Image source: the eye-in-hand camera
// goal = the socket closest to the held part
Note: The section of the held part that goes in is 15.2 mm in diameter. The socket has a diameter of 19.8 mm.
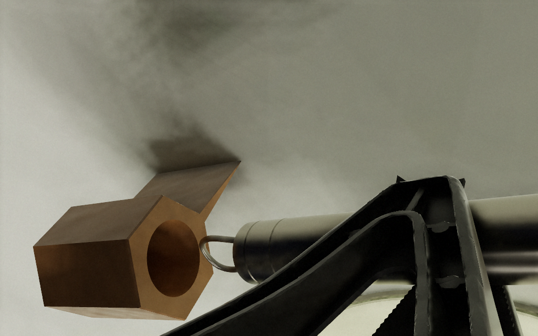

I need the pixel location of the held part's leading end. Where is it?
(204, 255)

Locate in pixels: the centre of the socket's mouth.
(174, 257)

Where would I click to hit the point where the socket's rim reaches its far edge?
(199, 256)

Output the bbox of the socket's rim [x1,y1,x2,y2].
[146, 219, 199, 297]

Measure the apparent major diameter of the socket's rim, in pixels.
78

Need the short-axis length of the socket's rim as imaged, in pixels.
53

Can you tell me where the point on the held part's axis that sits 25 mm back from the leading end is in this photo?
(278, 251)

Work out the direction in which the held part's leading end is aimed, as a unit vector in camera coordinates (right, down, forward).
[-0.76, 0.14, 0.63]

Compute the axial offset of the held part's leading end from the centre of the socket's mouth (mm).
5

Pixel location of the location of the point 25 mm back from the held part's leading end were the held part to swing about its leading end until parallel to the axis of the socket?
(285, 250)

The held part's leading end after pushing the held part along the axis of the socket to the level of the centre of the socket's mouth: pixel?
(190, 255)

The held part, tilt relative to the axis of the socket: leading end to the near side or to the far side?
Far side

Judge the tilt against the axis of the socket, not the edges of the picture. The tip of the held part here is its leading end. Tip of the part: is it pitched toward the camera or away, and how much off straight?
Away, 7°

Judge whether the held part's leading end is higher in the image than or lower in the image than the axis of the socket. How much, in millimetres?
0 mm

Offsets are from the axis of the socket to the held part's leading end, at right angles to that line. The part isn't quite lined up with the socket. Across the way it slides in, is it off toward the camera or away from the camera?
away

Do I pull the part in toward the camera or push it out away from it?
Pull it in toward the camera, 6 mm.
